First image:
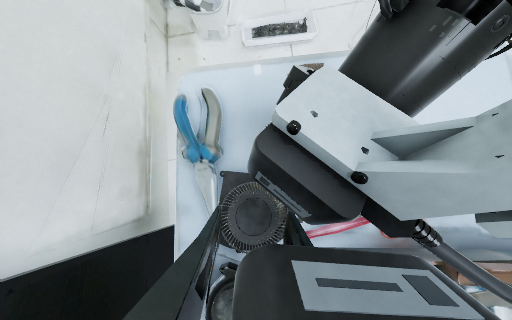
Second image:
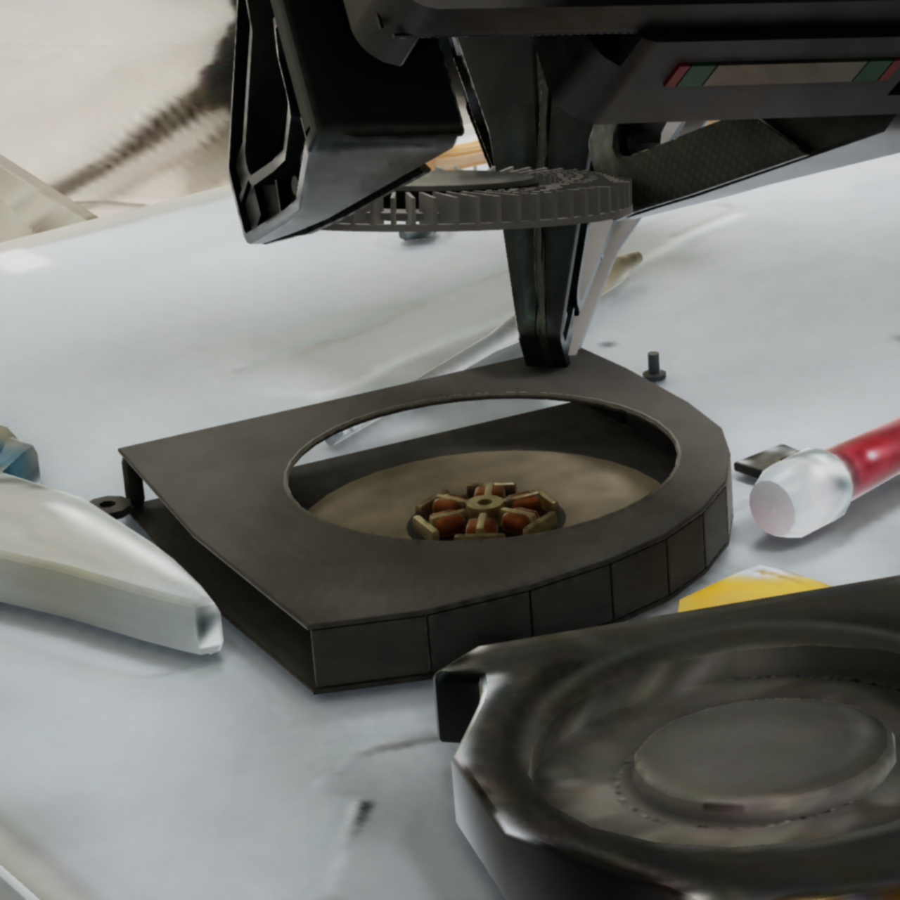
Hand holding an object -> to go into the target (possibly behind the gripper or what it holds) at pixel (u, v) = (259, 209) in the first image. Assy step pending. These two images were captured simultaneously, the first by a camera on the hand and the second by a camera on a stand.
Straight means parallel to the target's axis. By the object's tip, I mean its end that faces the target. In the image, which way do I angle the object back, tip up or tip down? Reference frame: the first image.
Tip up

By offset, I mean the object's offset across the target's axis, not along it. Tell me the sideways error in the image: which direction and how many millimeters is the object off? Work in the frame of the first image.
Left, 3.0 mm

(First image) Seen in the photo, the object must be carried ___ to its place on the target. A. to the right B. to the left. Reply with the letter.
A

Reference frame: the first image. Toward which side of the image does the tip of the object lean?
Left

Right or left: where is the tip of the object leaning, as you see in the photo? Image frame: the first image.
left

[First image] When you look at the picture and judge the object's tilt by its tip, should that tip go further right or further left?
The tip should go further right.

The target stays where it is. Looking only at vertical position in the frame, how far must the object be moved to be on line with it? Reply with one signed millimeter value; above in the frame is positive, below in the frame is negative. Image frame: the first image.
-2.9 mm

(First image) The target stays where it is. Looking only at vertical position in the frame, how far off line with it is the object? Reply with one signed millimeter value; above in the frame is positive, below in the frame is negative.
+2.9 mm

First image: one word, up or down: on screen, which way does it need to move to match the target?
down
